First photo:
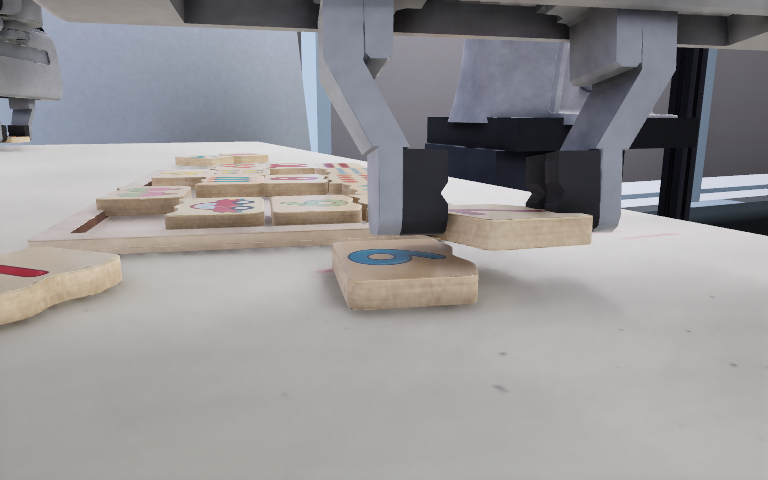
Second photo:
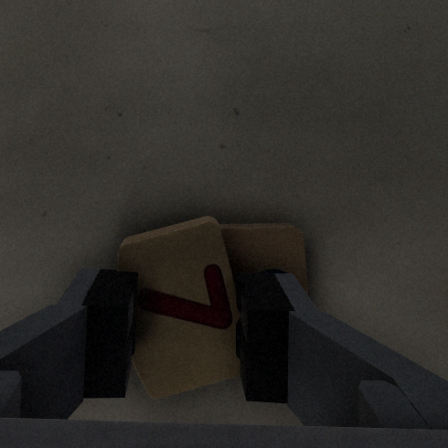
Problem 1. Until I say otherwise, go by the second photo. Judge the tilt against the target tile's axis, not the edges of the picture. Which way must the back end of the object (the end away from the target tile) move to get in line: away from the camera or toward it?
Toward it
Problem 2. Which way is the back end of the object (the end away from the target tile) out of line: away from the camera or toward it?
Away from the camera
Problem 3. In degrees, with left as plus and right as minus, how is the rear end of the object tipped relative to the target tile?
+2.4°
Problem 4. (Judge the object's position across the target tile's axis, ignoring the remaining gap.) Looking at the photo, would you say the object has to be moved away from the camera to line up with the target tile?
Yes
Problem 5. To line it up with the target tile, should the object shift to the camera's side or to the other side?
the other side
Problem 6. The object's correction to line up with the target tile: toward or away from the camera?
Away
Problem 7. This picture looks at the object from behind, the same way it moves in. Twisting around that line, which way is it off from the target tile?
Counterclockwise.
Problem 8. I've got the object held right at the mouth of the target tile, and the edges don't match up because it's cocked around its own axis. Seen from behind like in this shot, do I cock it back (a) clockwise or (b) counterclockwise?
a
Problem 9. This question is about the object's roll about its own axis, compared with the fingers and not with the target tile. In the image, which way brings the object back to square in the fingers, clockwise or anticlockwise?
clockwise
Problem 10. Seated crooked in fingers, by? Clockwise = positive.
-15.9°
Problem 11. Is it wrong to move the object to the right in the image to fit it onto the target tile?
No
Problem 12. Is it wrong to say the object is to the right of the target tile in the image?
Yes
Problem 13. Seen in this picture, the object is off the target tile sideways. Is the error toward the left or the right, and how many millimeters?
Toward the left, 19 mm
